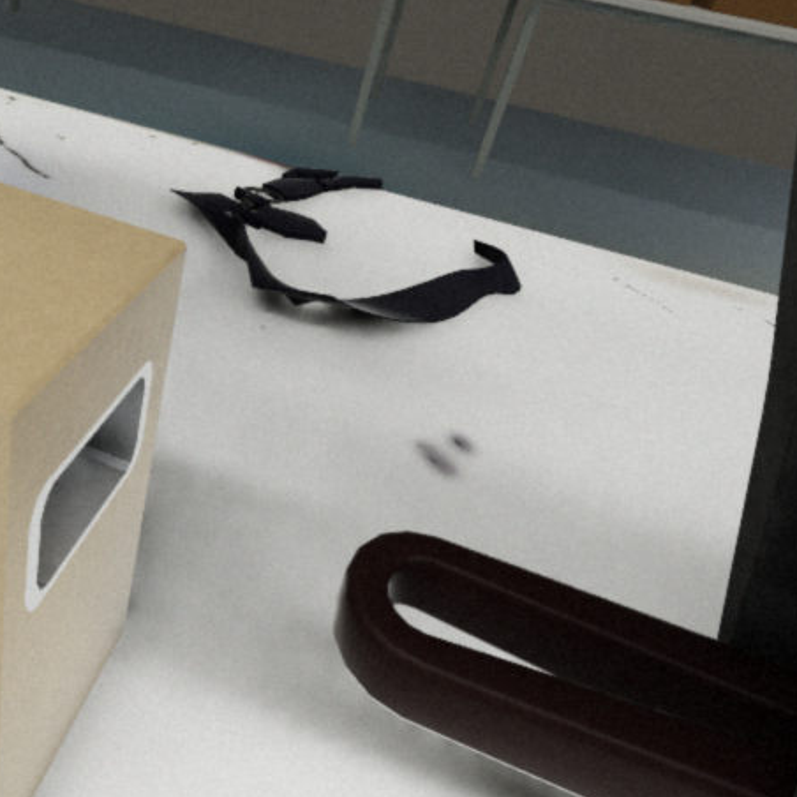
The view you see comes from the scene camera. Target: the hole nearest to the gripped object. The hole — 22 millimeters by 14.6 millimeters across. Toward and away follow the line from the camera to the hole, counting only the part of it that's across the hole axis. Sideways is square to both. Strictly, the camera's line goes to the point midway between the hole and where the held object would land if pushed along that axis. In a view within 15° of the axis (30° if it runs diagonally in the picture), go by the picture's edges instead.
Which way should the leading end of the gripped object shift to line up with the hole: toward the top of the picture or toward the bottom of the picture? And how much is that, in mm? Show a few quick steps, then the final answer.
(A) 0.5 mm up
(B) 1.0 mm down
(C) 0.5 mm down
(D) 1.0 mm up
Leading end at [339, 588], hole at [96, 475]
Gap along the axis ≈ 27.7 mm
Pushed straight in, it lands at [96, 486]
Its miss has a component of 10.0 px toward the bottom of the picture
Scale that way ≈ 9.81 px/mm
Offset = 10.0 / 9.81 = 1.0 mm
So: D
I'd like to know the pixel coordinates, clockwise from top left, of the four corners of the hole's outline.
[147, 368], [134, 460], [35, 602], [42, 496]
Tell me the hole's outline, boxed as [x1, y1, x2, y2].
[35, 368, 147, 602]
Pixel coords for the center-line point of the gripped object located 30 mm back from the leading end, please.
[657, 716]
